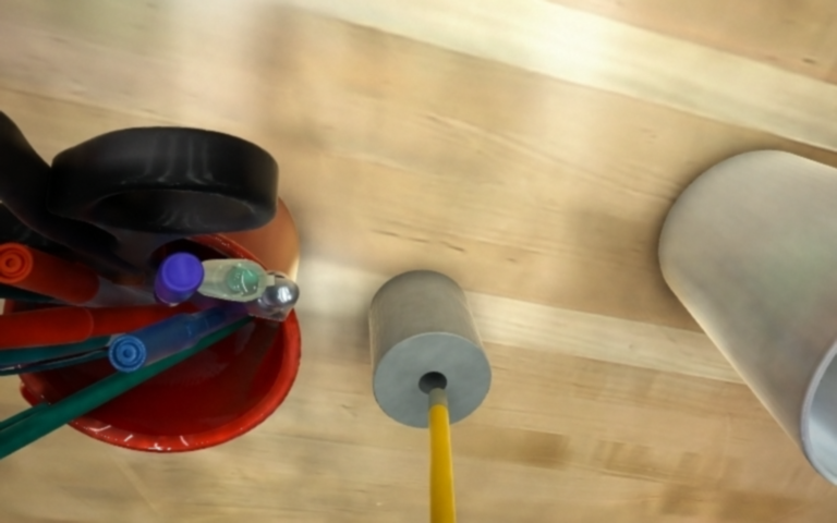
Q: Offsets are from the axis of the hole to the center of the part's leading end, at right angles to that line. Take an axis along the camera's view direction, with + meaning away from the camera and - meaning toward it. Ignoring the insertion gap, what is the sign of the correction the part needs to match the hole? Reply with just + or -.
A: +

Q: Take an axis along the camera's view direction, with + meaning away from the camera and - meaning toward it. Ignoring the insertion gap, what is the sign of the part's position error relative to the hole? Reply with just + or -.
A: -

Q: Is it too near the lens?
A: Yes

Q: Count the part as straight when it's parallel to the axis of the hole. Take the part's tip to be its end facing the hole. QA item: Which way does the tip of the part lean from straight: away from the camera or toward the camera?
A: The tip leans 12° away from the camera.

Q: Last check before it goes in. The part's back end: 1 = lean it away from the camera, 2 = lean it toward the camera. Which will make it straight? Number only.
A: 1

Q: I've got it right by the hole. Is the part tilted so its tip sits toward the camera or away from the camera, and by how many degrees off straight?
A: Tip away from the camera, 12°

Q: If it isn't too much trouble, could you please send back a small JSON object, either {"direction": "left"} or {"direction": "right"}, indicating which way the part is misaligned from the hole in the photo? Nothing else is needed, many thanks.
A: {"direction": "right"}

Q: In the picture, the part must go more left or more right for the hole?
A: More left

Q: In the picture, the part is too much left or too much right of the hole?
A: Too much right

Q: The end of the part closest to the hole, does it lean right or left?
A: It leans right.
